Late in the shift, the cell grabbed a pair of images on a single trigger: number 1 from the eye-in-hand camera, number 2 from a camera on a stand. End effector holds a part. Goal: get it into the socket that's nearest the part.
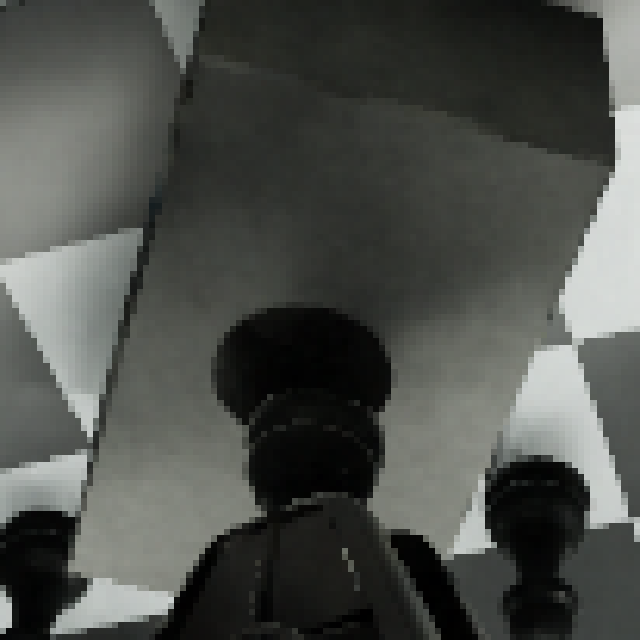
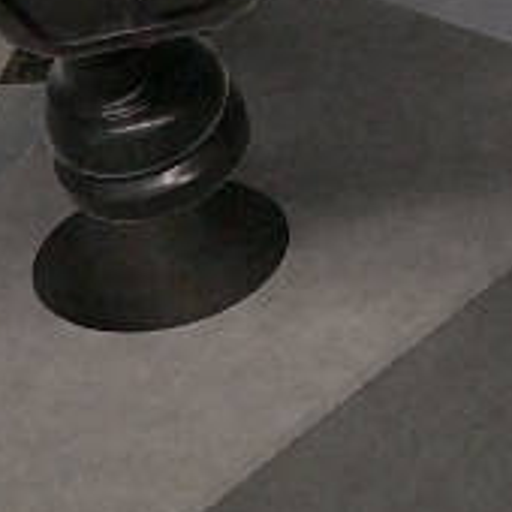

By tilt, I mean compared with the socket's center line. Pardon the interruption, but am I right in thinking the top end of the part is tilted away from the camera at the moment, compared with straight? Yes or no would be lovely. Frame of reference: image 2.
No
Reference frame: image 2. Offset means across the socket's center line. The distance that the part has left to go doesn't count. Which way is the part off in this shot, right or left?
It's off to the right.
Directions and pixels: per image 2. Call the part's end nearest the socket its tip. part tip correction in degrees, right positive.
-8
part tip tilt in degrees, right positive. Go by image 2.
8
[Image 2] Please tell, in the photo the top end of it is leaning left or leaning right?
left
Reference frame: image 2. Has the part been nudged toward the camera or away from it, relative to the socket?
Toward it
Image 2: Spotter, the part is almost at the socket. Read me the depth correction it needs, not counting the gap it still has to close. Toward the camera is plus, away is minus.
-1.2 mm
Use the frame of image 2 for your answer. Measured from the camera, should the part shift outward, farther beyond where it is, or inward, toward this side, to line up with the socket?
Outward
